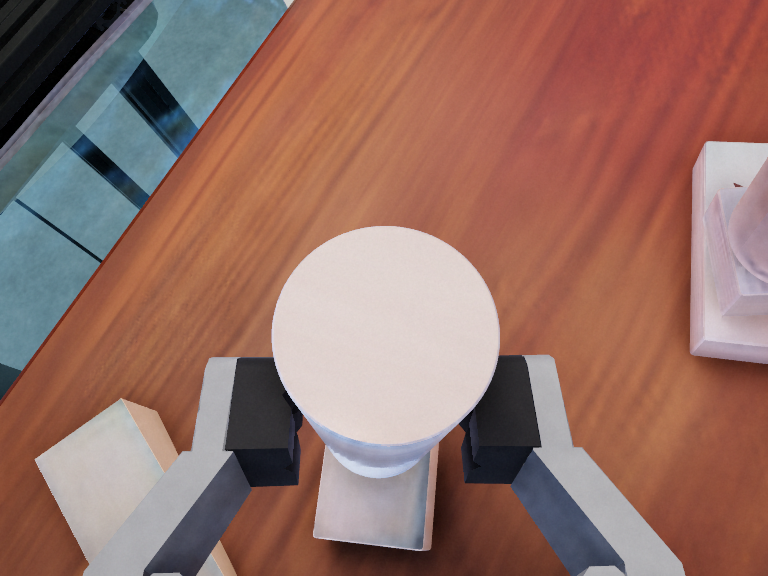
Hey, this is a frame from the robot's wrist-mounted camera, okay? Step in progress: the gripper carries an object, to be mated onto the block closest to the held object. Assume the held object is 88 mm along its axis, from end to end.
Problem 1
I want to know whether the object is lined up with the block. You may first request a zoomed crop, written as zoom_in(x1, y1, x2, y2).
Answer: zoom_in(10, 136, 450, 576)
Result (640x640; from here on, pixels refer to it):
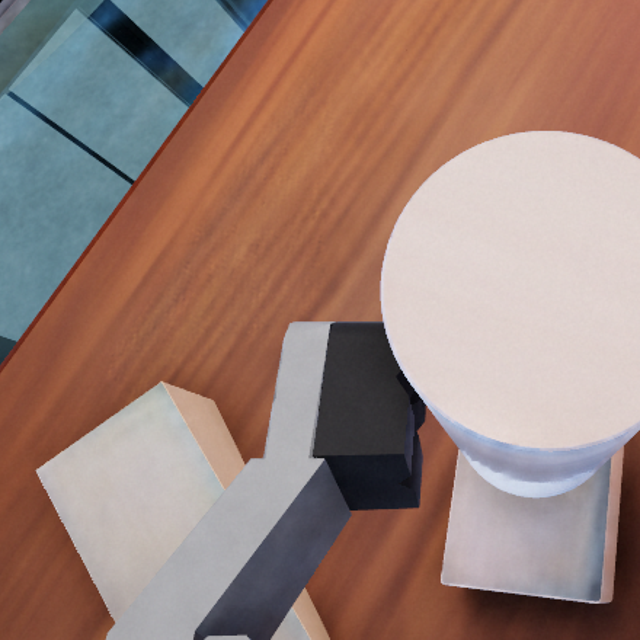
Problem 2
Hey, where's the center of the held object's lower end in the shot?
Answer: (536, 412)
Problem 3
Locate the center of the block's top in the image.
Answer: (538, 418)
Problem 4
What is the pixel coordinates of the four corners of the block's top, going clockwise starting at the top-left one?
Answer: (483, 261), (628, 267), (602, 605), (438, 584)
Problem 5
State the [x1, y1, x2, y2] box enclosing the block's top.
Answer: [438, 261, 628, 605]
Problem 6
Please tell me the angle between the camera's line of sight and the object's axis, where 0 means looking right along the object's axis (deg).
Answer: 7.5
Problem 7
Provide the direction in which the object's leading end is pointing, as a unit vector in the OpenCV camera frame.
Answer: [-0.02, 0.34, 0.94]
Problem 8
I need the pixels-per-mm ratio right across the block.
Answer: 5.3
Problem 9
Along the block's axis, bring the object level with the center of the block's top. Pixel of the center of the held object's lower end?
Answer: (540, 416)
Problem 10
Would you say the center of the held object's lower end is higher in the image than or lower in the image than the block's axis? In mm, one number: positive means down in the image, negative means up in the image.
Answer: 0
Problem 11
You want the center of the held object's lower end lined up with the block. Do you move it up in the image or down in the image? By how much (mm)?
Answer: 0 mm
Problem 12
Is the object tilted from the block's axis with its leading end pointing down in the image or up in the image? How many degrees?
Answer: 2.9 deg up
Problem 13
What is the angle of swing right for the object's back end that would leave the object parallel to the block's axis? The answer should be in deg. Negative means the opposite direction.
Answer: -12.5
